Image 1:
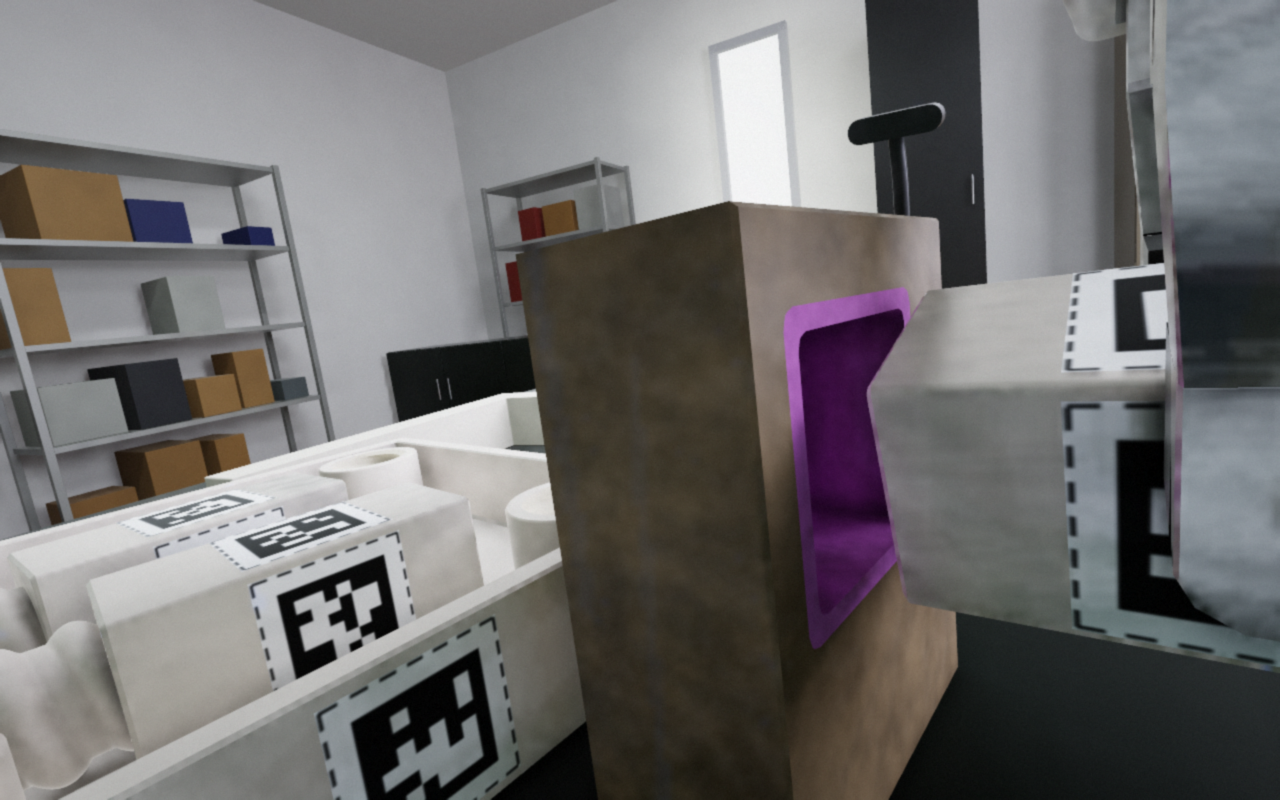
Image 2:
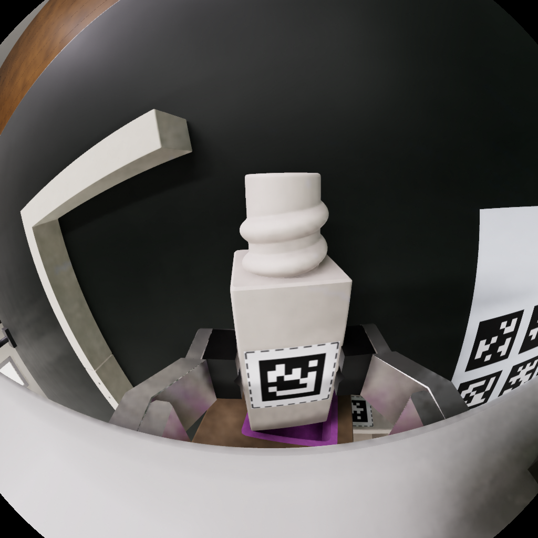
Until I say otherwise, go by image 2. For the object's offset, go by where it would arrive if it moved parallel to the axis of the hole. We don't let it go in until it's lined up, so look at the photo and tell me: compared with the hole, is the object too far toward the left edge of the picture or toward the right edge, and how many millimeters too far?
Toward the left edge, 5 mm

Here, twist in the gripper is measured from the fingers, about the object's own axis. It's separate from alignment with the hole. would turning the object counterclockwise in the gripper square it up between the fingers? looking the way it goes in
no

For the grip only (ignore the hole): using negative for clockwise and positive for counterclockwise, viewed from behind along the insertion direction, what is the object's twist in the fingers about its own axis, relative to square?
7°

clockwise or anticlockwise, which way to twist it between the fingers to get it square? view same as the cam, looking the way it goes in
clockwise

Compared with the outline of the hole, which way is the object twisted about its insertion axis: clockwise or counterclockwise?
It's twisted counterclockwise.

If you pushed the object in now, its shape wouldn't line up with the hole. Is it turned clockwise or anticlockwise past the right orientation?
It's turned anticlockwise past it.

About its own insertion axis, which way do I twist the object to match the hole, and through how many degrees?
Clockwise, through 17 degrees.

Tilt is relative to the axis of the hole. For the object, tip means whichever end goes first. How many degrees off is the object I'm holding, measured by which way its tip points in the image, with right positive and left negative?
4°

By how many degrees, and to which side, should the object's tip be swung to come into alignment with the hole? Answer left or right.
4 degrees, left

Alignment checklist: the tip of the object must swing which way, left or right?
left
